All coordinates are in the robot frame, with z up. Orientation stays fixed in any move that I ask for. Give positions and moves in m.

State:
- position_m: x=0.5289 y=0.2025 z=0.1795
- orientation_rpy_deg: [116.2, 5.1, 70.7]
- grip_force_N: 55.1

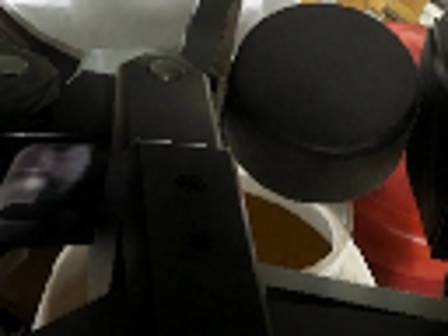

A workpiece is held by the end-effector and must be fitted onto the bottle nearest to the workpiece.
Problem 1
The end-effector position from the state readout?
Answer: x=0.5289 y=0.2025 z=0.1795
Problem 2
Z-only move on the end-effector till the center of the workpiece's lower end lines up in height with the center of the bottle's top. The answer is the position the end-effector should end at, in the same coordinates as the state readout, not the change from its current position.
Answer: x=0.5289 y=0.2025 z=0.1646
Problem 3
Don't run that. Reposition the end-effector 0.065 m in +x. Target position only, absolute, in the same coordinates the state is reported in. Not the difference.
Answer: x=0.5939 y=0.2025 z=0.1795
